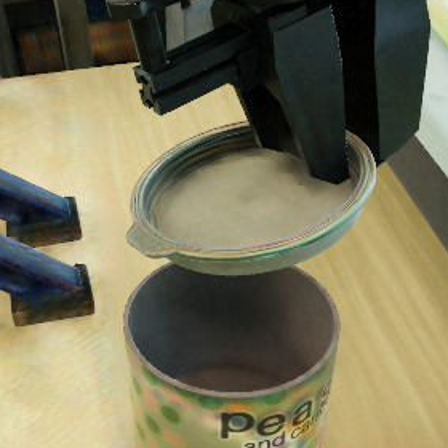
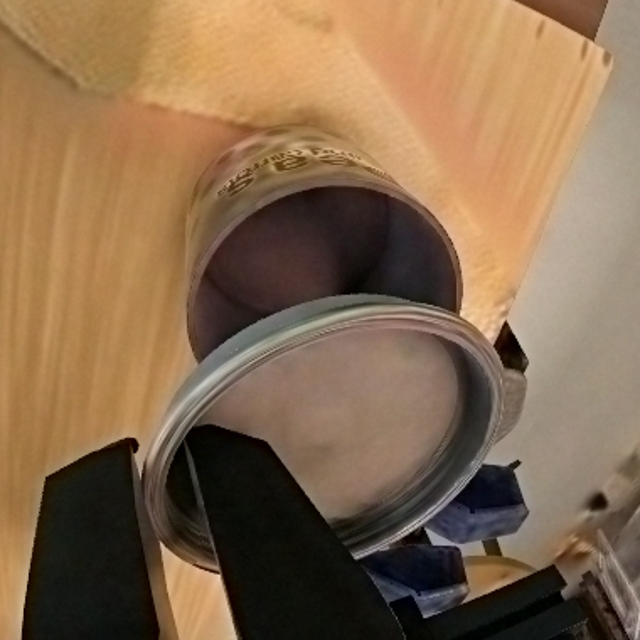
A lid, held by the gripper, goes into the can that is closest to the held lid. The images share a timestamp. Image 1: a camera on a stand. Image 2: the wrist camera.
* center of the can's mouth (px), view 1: (229, 315)
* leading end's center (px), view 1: (252, 207)
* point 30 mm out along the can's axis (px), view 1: (231, 235)
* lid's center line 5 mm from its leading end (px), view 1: (249, 192)
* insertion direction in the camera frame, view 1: [0.09, 0.76, 0.64]
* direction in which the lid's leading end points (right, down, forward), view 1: [0.27, 0.76, 0.59]
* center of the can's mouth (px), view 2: (330, 316)
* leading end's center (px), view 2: (321, 434)
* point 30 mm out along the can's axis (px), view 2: (364, 398)
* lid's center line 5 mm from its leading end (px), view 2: (330, 454)
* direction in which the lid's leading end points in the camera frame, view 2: [-0.28, -0.57, 0.77]
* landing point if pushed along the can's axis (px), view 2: (291, 334)
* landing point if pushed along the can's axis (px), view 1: (248, 298)
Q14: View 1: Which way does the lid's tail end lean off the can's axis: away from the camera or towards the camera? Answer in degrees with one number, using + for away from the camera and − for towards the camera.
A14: 0
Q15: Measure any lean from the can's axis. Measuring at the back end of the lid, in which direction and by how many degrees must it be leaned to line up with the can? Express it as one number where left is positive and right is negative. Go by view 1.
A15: -11°
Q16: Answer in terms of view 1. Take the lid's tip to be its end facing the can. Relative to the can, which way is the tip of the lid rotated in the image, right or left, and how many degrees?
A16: Right, 11 degrees
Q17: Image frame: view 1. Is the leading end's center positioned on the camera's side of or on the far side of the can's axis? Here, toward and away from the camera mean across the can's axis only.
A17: far side
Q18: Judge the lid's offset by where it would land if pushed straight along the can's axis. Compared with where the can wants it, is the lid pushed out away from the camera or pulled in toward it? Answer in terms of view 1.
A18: Pushed out
